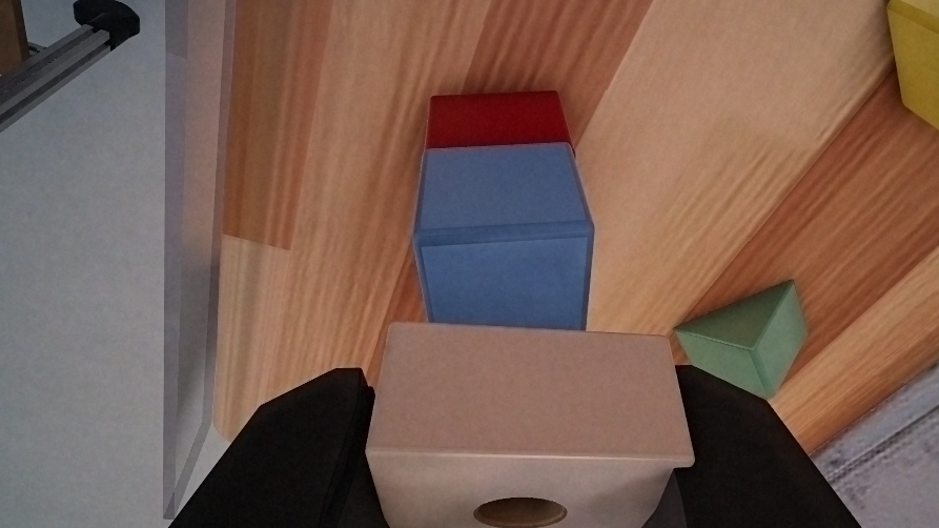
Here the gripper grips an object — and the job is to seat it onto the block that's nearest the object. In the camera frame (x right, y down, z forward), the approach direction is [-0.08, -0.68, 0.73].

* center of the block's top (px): [511, 365]
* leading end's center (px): [518, 396]
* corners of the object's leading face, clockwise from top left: [386, 317], [670, 330], [609, 451], [407, 445]
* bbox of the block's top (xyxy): [409, 226, 597, 458]
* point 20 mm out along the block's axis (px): [518, 463]
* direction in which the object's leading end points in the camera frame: [-0.02, -0.77, 0.63]
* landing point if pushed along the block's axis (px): [507, 271]
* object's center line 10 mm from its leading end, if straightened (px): [525, 470]
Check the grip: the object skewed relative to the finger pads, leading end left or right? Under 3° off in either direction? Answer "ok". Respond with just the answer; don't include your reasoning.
ok
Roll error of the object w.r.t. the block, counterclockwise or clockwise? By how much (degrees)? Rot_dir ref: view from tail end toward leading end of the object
clockwise, 6°
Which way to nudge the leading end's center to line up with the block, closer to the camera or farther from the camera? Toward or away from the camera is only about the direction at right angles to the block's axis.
farther
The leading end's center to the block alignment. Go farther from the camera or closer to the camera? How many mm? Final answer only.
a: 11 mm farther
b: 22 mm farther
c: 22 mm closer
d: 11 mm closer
b
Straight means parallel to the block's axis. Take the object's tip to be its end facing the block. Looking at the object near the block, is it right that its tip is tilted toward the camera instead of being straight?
Yes
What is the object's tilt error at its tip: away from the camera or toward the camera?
The tip is off by 8° toward the camera.
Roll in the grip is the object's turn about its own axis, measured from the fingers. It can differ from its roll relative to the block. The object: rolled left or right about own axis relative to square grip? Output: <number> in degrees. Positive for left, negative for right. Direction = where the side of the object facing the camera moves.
-8
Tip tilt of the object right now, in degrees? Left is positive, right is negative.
-4°
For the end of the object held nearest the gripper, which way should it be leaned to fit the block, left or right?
right
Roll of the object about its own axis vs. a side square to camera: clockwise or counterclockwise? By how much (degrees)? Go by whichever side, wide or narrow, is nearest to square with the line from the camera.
clockwise, 5°
